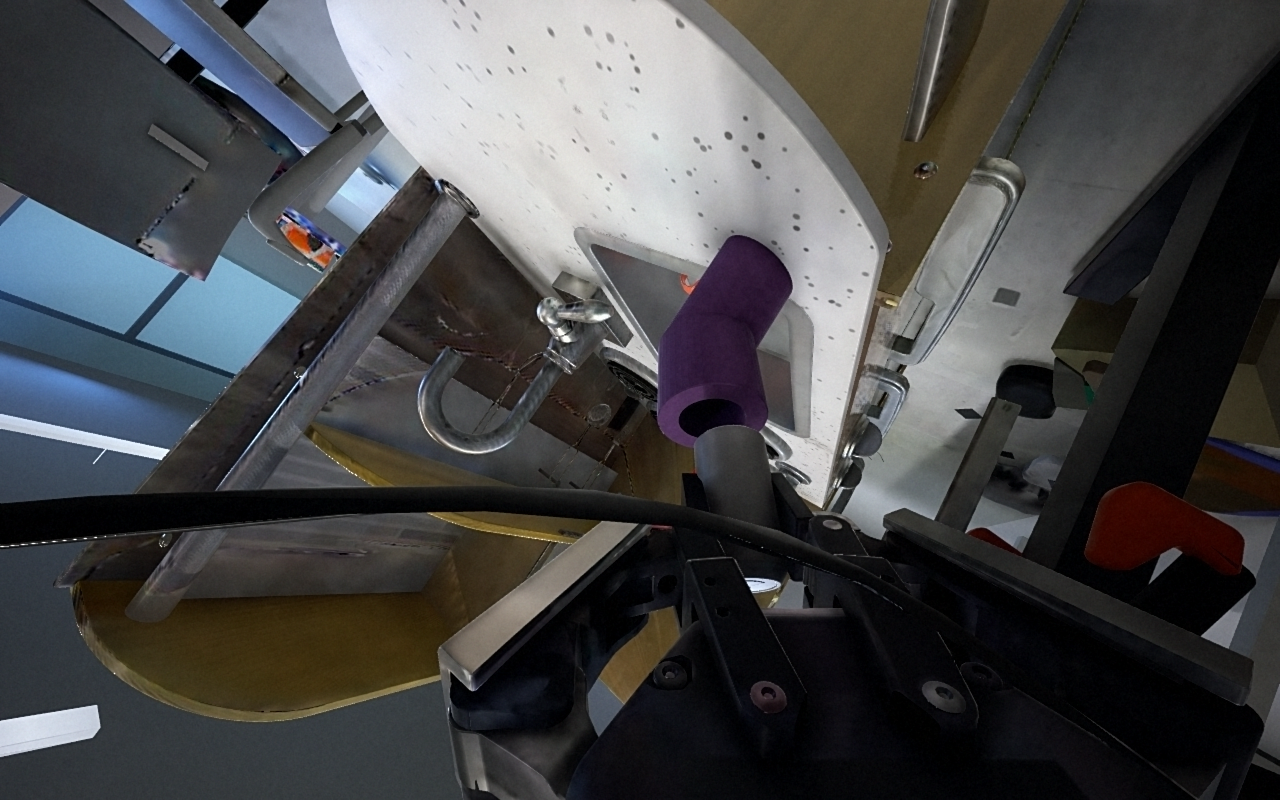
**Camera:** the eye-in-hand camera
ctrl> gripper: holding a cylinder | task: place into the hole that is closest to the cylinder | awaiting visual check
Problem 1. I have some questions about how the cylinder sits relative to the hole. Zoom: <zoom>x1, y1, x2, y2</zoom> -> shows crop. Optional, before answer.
<zoom>540, 320, 870, 650</zoom>
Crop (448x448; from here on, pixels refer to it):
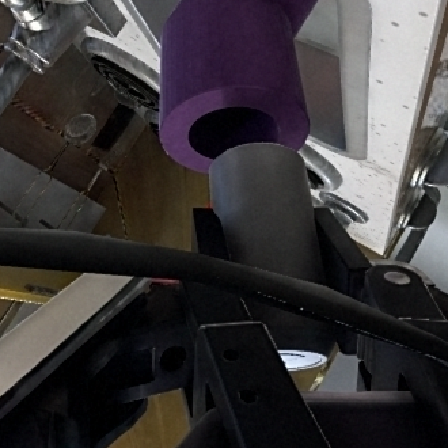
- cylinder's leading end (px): (255,163)
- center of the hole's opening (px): (233,135)
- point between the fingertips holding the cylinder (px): (259,232)
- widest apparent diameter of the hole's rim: 92 px
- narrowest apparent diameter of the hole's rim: 54 px
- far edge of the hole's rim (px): (236,161)
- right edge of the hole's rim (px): (280,131)
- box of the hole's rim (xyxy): [188, 106, 279, 161]
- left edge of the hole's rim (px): (188,139)
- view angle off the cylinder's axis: 60.4 degrees
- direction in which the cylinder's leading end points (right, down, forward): [0.01, -0.81, 0.58]
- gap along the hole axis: 13.4 mm
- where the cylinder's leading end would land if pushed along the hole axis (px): (251,127)
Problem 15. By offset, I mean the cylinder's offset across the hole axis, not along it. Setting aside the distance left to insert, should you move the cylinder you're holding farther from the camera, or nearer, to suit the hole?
Farther
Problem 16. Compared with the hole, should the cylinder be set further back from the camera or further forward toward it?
Further back
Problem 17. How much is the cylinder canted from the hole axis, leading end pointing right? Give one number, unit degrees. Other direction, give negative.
-0.5
